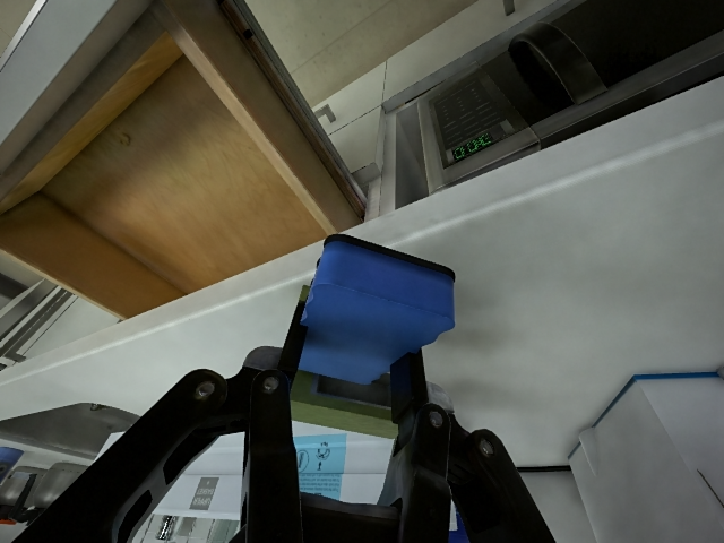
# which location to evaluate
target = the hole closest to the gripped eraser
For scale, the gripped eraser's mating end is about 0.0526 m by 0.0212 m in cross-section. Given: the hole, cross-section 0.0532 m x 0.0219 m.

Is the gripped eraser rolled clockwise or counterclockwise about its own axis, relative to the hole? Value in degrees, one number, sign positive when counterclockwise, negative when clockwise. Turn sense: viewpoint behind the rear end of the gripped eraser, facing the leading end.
-1.1
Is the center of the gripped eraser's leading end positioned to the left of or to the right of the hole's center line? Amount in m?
Left, 0.0203 m
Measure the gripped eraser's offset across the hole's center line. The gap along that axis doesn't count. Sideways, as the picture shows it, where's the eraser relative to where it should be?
Too far left
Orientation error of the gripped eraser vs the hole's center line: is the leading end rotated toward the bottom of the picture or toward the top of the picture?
Up
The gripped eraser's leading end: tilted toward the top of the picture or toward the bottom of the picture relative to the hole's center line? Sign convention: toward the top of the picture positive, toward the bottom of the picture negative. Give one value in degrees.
9.3
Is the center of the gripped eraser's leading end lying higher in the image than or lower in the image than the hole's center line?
Higher
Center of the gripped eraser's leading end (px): [331, 359]
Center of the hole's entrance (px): [358, 383]
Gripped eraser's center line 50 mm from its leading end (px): [352, 332]
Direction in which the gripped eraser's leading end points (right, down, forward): [-0.29, 0.52, 0.81]
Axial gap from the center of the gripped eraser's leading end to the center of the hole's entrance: 0.0077 m
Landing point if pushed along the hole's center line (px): [329, 364]
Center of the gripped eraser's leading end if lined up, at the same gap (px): [362, 378]
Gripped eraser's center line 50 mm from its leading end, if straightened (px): [353, 317]
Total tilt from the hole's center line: 9.3°
